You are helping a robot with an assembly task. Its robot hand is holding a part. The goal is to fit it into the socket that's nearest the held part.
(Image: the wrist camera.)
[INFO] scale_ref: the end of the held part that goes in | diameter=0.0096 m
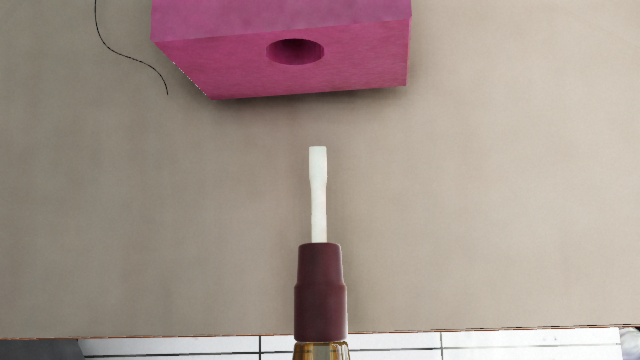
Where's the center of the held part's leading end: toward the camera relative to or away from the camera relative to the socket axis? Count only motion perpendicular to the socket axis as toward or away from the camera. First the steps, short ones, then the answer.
Leading end at [317, 146], socket at [294, 52]
Gap along the axis ≈ 25.0 mm
Pushed straight in, it lands at [315, 44]
Its miss has a component of 8.2 px toward the camera
Scale that way ≈ 1.86 px/mm
Offset = 8.2 / 1.86 = 4.4 mm
Answer: Toward
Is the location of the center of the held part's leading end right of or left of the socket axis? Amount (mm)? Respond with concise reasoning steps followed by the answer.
Leading end at [317, 146], socket at [294, 52]
Gap along the axis ≈ 25.0 mm
Pushed straight in, it lands at [315, 44]
Its miss has a component of 20.5 px right
Scale that way ≈ 4.18 px/mm
Offset = 20.5 / 4.18 = 4.9 mm
Answer: Right, 4.9 mm
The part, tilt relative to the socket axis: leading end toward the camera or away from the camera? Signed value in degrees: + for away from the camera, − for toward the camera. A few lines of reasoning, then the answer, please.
If it were straight, the part would be seen about 75° from end-on
It's seen about 73° from end-on
Its tail end leans 75 - 73 = 2° toward the camera, so its leading end points away from the camera
Answer: 2
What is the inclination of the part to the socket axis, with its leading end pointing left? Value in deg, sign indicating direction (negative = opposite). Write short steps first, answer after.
Leading end at [317, 146]
30 mm back along its center line: [319, 282]
If it were straight, that would be at [320, 282]
The difference has a component of 1.1 px left
At about 4.68 px/mm, that's 1.1 / 4.68 = 0.2 mm
Its tail end leans asin(0.2 / 30) = 0° that way
Answer: 0
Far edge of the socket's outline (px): [295, 65]
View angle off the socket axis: 65 degrees
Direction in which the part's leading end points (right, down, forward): [-0.02, -0.97, 0.23]
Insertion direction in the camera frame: [-0.02, -0.98, 0.20]
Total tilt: 2 degrees
